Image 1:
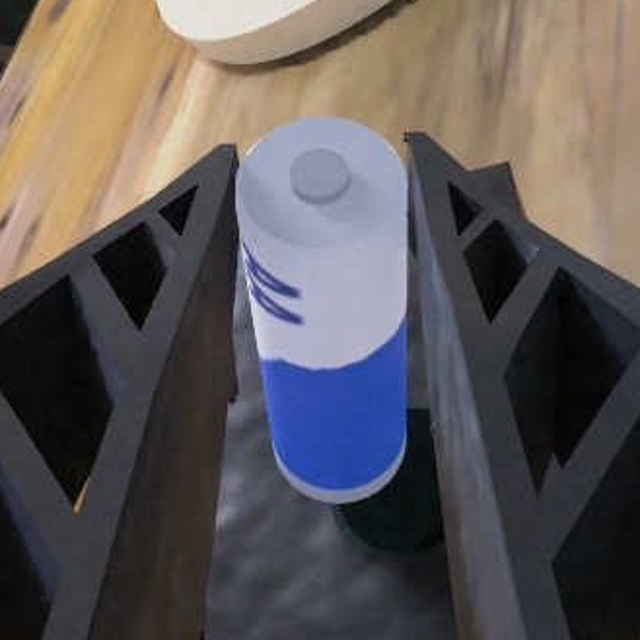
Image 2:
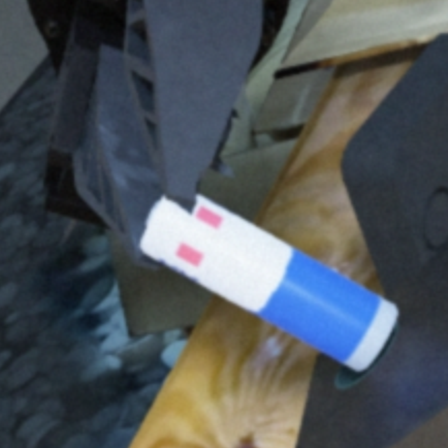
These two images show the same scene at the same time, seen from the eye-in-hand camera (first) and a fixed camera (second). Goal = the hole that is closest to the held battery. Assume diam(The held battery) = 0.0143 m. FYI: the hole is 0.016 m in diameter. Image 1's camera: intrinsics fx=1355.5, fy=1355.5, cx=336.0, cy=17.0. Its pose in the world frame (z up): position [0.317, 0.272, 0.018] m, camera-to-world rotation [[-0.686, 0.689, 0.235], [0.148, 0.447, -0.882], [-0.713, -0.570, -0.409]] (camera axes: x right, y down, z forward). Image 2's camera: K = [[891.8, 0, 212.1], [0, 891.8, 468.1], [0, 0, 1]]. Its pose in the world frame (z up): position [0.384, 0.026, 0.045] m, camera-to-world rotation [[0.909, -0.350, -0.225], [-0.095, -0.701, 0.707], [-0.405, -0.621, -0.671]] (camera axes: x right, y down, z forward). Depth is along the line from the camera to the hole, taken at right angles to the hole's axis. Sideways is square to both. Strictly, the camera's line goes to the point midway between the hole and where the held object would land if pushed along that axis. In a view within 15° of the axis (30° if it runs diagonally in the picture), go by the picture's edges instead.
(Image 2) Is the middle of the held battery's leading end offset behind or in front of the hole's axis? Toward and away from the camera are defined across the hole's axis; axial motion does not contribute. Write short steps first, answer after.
Image 2: leading end at (379, 340), hole at (366, 354)
Image 1: leading end at (339, 442), hole at (407, 478)
Let g be the gap along the axis, d the offset away from image 2's camera, and s the offset downward in image 2
s ≈ -3.7 mm
In image 2 it looks -0.3 mm out along the axis: 0.94 g + 0.33 d = -0.3
In image 1 it looks 6.9 mm out along the axis: 0.46 g - 0.88 d + 0.09 s = 6.9
Solving: g = 2.2 mm, d = -7.1 mm
Answer: In front
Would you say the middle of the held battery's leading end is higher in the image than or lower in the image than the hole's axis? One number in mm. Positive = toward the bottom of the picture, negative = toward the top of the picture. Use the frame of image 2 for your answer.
-3.7
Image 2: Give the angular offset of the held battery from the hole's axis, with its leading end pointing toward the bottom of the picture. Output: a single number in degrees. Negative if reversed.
-12
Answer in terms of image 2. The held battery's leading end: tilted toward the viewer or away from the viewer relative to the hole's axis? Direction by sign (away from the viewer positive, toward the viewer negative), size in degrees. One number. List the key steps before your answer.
If it were straight, the held battery would be seen about 71° from end-on
It's seen about 79° from end-on
Its rear end leans 79 - 71 = 8° away from the viewer, so its leading end points toward the viewer
Answer: -8
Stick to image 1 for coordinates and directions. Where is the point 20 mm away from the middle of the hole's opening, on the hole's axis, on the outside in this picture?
(357, 391)
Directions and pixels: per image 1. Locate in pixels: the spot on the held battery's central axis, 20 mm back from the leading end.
(333, 352)
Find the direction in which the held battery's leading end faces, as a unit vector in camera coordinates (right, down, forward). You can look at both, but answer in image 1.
[0.04, 0.67, 0.74]
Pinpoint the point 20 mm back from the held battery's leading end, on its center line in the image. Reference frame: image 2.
(290, 290)
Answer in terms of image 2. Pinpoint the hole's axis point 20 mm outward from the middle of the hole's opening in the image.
(293, 290)
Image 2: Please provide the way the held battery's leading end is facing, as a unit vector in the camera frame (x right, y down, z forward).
[0.88, 0.47, 0.09]
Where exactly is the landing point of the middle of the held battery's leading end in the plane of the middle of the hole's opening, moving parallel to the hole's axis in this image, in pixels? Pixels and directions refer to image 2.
(387, 347)
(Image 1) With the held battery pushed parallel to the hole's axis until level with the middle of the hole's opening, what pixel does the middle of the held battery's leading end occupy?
(345, 450)
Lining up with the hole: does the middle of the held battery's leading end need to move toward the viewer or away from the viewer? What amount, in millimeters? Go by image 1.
6.8 mm toward
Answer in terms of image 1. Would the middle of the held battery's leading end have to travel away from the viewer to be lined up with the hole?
No
